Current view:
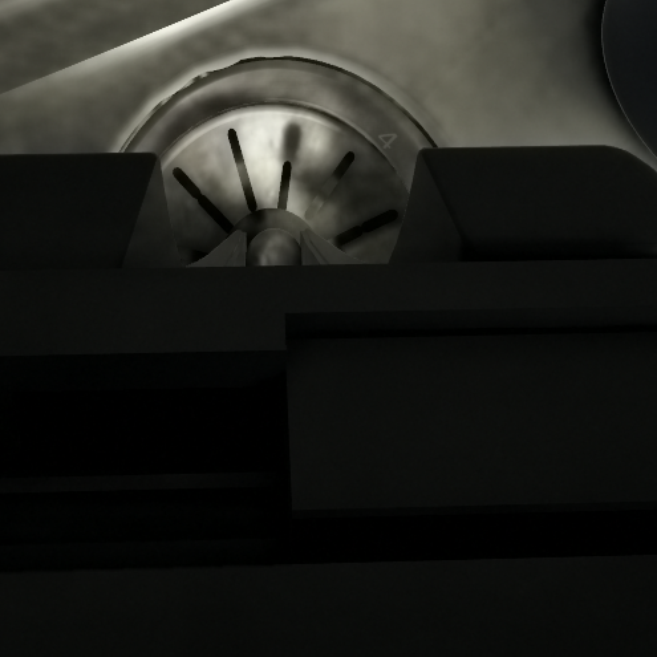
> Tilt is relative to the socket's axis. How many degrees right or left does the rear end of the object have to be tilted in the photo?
8.2° left.
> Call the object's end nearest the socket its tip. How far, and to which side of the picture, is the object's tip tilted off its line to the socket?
8.2° to the left
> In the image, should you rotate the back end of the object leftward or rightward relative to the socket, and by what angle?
Leftward, 8.2°
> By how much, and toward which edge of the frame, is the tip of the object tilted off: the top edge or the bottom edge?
13.2° toward the bottom edge
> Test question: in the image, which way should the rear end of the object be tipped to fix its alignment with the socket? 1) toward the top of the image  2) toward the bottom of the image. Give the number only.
2
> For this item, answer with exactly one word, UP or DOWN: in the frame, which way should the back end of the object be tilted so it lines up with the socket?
DOWN
